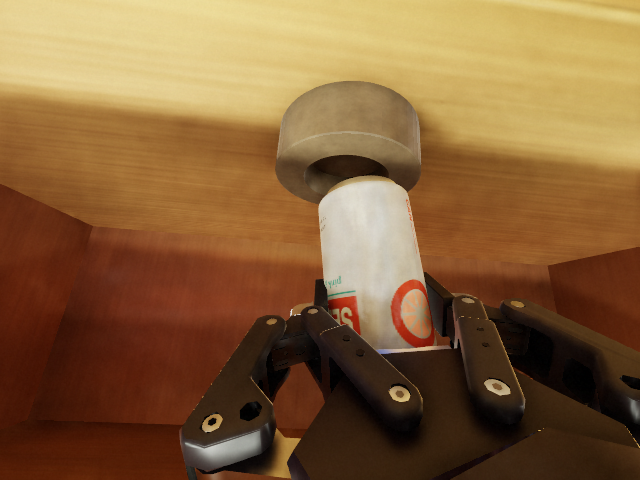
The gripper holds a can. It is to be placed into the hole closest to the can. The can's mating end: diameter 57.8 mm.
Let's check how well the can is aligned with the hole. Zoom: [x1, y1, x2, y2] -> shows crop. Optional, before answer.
[220, 40, 570, 390]
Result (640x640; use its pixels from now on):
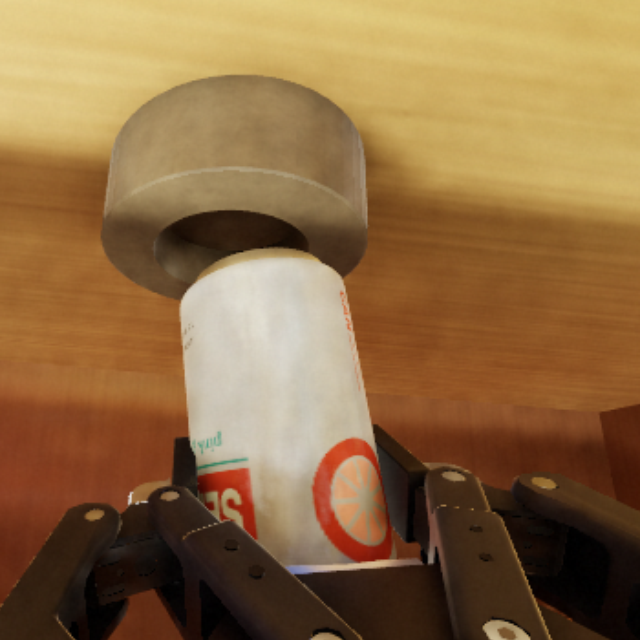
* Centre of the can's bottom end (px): [257, 281]
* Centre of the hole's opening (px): [230, 256]
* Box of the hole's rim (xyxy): [153, 209, 310, 290]
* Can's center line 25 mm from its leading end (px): [265, 345]
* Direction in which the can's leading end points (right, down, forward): [-0.07, -0.95, 0.30]
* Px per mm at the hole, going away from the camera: 1.3
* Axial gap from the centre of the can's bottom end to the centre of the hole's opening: 15 mm
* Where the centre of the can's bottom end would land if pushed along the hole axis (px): [258, 243]
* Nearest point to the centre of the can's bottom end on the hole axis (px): [228, 292]

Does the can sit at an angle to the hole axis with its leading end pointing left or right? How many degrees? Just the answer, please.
Left, 8 deg

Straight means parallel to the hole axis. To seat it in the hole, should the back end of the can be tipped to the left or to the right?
left

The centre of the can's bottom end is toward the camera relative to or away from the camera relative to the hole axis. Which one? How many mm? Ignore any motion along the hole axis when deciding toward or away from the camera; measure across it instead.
Toward, 10 mm

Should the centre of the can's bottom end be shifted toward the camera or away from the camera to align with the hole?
Away
